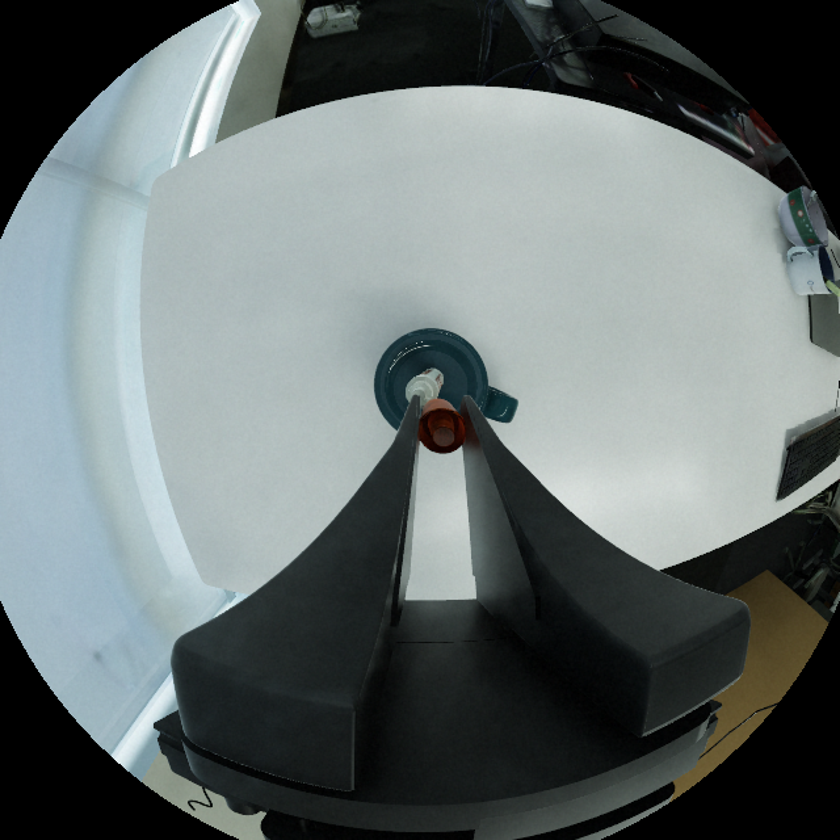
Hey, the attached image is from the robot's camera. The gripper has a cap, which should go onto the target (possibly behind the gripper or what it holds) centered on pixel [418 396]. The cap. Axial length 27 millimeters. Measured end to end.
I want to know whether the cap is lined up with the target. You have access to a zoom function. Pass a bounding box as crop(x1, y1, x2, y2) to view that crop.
crop(380, 330, 520, 470)
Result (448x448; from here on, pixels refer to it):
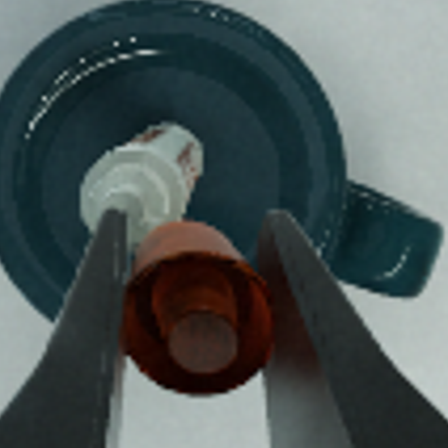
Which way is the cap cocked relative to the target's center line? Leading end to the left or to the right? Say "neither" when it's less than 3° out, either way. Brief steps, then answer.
Leading end at (186, 270)
20 mm back along its center line: (188, 325)
If it were straight, that would be at (187, 301)
The difference has a component of 1.5 px to the right
At about 8.48 px/mm, that's 1.5 / 8.48 = 0.2 mm
Its tail end leans asin(0.2 / 20) = 1° that way, so its leading end points to the left
So: neither
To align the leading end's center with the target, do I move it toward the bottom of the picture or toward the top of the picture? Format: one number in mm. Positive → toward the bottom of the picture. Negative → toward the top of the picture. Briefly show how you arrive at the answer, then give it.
Leading end at (186, 270), target at (122, 212)
Gap along the axis ≈ 11.0 mm
Pushed straight on, it lands at (186, 257)
Its miss has a component of 43.9 px toward the bottom of the picture
Scale that way ≈ 6.66 px/mm
Offset = 43.9 / 6.66 = 6.6 mm
So: -6.6
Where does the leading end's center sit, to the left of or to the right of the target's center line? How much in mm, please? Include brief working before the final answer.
Leading end at (186, 270), target at (122, 212)
Gap along the axis ≈ 11.0 mm
Pushed straight on, it lands at (186, 257)
Its miss has a component of 64.1 px to the right
Scale that way ≈ 6.8 px/mm
Offset = 64.1 / 6.8 = 9.4 mm
So: 9.4 mm right
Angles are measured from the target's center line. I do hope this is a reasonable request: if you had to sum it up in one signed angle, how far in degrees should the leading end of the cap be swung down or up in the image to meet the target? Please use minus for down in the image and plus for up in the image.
-9°
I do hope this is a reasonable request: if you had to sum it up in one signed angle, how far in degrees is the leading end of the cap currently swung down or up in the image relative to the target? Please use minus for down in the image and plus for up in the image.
+9°
